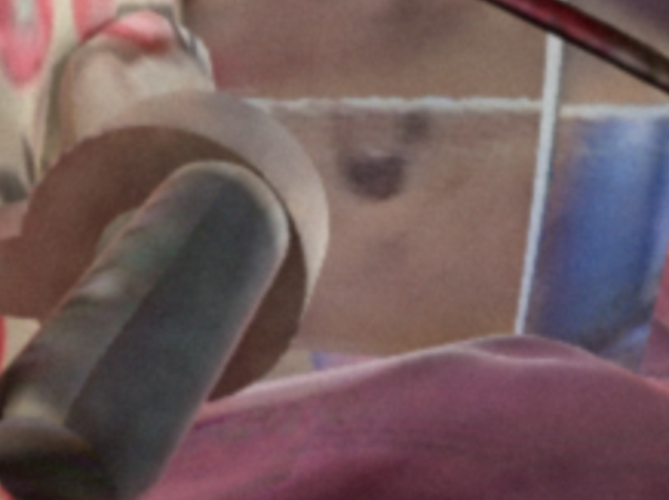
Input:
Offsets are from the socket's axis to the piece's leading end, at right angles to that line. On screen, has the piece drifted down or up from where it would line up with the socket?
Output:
Up
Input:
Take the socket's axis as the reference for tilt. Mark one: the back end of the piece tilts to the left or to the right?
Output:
left
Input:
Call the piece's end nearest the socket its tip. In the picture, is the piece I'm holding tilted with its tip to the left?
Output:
No
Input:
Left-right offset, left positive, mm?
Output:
-12.7 mm
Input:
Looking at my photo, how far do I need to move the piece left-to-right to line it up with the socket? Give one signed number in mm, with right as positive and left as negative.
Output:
-12.7 mm
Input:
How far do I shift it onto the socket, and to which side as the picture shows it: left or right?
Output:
12.7 mm to the left
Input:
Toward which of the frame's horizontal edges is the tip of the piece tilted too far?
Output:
Toward the top edge
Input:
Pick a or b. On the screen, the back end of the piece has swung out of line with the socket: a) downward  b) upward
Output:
a
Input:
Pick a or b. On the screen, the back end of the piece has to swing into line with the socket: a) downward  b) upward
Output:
b
